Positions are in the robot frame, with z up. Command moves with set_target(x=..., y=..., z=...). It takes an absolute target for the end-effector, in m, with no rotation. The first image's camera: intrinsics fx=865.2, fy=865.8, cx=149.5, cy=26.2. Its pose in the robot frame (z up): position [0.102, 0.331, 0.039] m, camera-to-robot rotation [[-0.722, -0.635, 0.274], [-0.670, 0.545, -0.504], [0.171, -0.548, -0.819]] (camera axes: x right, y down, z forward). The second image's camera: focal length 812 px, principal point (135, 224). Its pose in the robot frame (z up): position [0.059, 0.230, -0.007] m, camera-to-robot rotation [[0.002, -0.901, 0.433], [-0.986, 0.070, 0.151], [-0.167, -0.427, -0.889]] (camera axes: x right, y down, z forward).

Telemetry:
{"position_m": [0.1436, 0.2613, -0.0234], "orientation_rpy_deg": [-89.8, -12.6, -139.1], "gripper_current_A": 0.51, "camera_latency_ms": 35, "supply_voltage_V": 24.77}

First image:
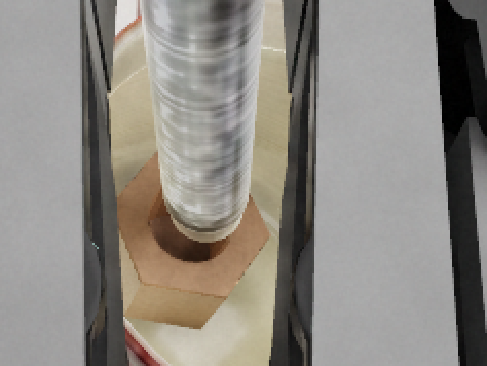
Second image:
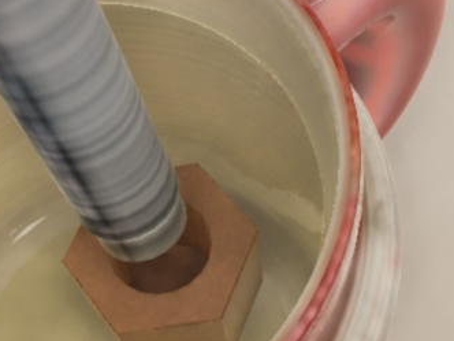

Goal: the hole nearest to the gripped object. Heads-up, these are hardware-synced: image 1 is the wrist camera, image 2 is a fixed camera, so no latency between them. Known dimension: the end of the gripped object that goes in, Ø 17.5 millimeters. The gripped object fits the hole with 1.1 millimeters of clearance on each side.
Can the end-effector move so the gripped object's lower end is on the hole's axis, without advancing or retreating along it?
set_target(x=0.1455, y=0.2605, z=-0.0234)
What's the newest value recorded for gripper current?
0.51 A
